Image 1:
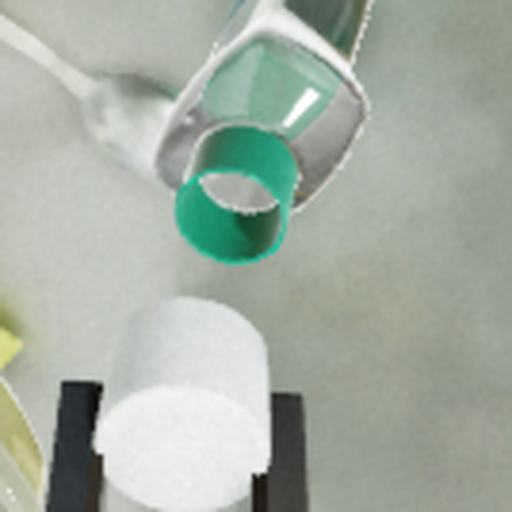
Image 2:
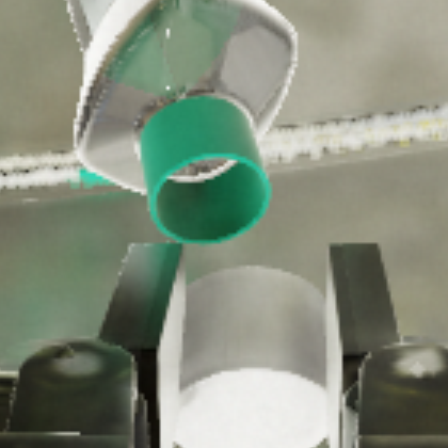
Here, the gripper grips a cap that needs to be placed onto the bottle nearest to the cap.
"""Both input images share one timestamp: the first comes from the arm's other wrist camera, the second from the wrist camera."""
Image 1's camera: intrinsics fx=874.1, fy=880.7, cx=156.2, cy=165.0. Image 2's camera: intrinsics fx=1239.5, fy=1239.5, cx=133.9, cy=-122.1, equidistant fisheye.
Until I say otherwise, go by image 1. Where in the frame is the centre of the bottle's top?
(229, 218)
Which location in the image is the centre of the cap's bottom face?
(188, 360)
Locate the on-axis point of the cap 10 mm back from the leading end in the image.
(184, 409)
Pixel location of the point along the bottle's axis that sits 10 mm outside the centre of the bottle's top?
(219, 251)
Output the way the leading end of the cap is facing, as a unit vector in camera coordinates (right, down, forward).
[0.09, -0.49, 0.87]
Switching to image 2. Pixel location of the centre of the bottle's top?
(210, 200)
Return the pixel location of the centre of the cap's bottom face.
(247, 320)
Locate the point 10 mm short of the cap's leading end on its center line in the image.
(249, 374)
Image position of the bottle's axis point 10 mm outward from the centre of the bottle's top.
(221, 241)
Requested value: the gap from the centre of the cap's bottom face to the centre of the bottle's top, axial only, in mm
31.4 mm
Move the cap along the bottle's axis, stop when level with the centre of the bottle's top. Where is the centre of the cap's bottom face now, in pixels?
(211, 180)
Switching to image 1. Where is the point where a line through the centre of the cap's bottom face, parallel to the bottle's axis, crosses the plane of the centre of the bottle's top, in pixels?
(226, 237)
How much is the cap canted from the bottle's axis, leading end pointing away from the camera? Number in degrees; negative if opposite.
4
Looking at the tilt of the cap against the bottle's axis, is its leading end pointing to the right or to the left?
Left
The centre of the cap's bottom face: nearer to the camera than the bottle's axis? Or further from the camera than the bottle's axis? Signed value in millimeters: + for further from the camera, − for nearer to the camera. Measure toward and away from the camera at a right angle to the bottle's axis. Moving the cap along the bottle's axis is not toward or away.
4.3
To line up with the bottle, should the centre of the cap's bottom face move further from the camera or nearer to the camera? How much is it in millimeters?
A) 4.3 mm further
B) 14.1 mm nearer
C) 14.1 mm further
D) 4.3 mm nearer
D
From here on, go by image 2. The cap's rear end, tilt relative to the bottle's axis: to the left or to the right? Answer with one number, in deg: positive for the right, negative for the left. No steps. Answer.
-9
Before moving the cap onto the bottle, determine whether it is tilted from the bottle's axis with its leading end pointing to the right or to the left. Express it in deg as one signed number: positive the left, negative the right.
-9
